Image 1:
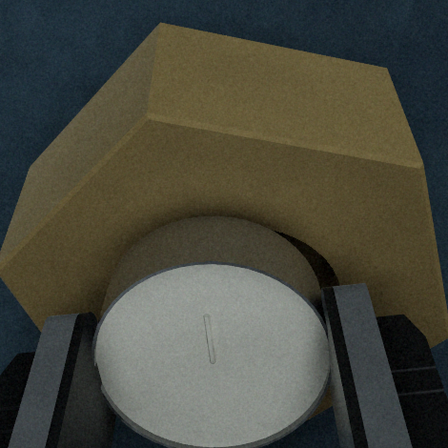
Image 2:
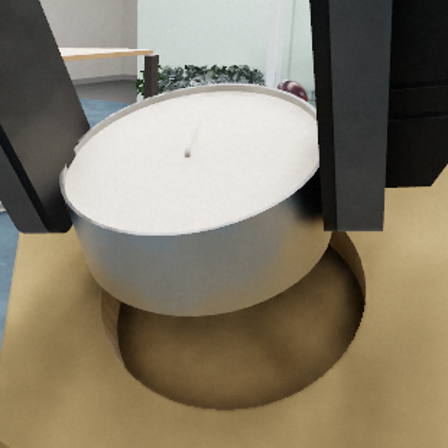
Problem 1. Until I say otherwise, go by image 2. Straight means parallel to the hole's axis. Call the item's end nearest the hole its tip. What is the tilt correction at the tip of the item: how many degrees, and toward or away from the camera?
12° away from the camera
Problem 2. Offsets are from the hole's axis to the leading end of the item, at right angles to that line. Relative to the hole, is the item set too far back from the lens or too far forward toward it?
Too far back from the lens, 7 mm.
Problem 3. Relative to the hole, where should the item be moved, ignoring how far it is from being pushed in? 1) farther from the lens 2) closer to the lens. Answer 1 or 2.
2
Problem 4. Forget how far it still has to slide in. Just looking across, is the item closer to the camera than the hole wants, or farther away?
farther away
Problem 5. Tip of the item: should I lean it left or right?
Right.
